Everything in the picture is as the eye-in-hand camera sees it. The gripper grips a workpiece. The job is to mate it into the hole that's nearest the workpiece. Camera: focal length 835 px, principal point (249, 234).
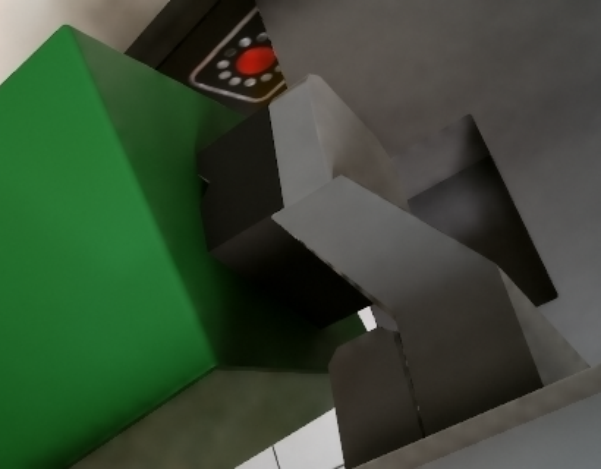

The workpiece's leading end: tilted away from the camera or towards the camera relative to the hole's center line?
Away
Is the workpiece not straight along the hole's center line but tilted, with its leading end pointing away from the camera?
Yes
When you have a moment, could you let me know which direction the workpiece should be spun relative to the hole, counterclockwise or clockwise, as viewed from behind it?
Clockwise
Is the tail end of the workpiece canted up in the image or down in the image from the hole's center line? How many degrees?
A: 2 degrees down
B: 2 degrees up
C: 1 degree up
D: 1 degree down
A
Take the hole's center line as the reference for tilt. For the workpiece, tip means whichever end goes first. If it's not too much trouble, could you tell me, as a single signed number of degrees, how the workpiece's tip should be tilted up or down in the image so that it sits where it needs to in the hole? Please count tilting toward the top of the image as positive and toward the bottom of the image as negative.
-2°
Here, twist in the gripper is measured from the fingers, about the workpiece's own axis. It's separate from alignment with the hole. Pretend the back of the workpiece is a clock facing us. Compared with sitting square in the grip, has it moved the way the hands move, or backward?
It has moved backward, 6°.
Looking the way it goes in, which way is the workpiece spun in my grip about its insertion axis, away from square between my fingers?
Counterclockwise
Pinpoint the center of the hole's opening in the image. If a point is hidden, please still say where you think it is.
(446, 233)
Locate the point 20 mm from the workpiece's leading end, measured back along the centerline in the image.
(146, 275)
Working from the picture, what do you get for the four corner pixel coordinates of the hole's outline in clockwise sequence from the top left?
(352, 180), (470, 112), (559, 297), (422, 358)
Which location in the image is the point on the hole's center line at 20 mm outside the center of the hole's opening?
(403, 209)
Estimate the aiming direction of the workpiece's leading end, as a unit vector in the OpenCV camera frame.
[0.52, 0.16, 0.84]
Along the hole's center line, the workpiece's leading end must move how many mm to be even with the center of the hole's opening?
57.7 mm
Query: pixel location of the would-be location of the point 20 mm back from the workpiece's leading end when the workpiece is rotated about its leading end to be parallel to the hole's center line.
(141, 266)
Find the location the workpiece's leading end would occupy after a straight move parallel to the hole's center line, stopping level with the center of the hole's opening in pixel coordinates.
(415, 338)
